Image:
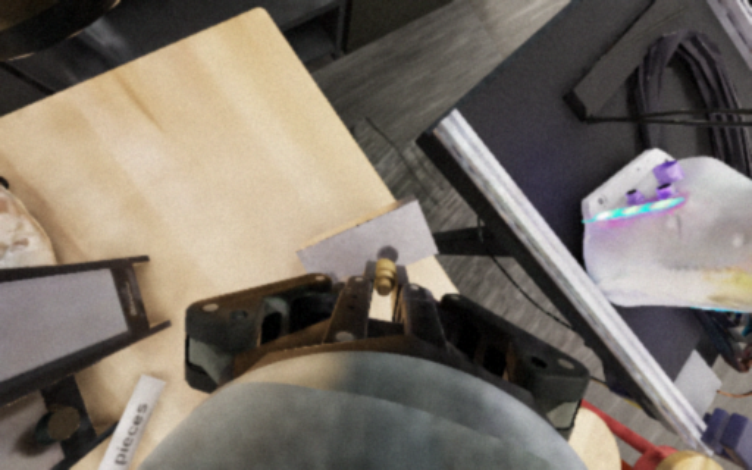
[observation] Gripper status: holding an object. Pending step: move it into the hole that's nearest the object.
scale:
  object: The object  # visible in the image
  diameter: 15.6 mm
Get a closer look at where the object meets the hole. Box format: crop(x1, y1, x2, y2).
crop(310, 180, 460, 330)
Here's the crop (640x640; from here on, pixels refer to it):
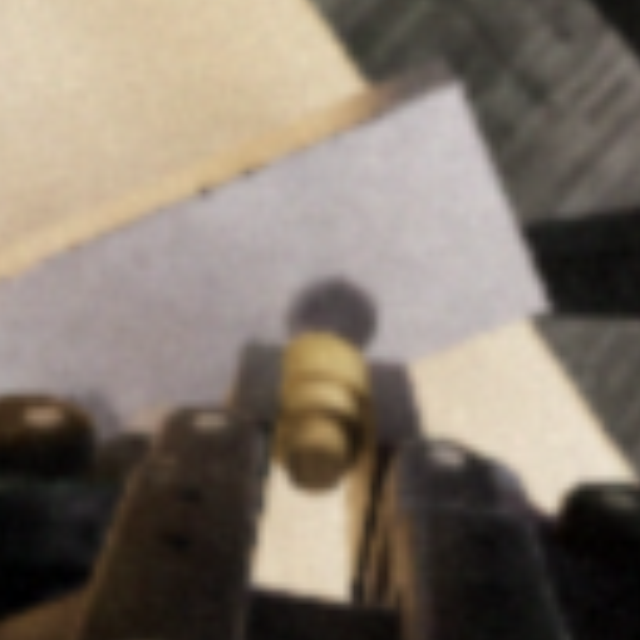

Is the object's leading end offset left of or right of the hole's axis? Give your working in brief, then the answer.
Leading end at (317, 376), hole at (331, 321)
Gap along the axis ≈ 20.4 mm
Pushed straight in, it lands at (316, 324)
Its miss has a component of 14.6 px left
Scale that way ≈ 5.85 px/mm
Offset = 14.6 / 5.85 = 2.5 mm
So: left

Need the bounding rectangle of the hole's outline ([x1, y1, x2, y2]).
[284, 277, 378, 365]

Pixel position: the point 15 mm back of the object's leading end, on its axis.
(316, 431)

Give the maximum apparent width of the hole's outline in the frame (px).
93

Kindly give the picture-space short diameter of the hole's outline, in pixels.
87

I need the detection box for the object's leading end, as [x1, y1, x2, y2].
[268, 332, 367, 419]

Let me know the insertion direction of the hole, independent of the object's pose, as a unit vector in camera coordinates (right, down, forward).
[0.02, -0.32, 0.95]

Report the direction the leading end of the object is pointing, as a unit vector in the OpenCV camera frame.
[0.04, -0.40, 0.92]

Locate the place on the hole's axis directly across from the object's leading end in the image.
(333, 374)
